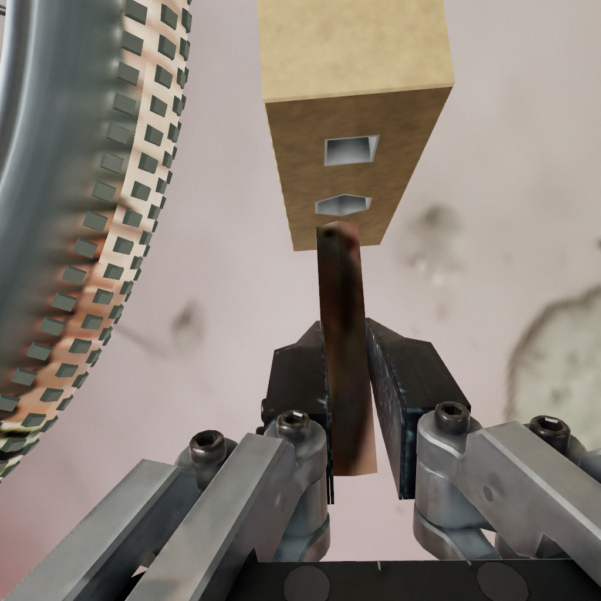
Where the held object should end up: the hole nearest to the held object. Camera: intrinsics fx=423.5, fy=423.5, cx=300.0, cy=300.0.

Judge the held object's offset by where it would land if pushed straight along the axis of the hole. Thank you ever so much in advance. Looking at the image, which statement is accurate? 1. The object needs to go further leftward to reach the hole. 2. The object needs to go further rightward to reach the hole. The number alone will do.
2
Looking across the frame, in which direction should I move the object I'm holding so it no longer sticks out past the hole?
To the right.
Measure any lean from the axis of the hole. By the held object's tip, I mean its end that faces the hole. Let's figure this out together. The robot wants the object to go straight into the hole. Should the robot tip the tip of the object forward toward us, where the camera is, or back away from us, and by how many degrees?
Forward toward us, 5 degrees.
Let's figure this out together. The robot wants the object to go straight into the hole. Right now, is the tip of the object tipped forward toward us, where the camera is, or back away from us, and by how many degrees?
Back away from us, 5 degrees.
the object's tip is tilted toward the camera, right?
no
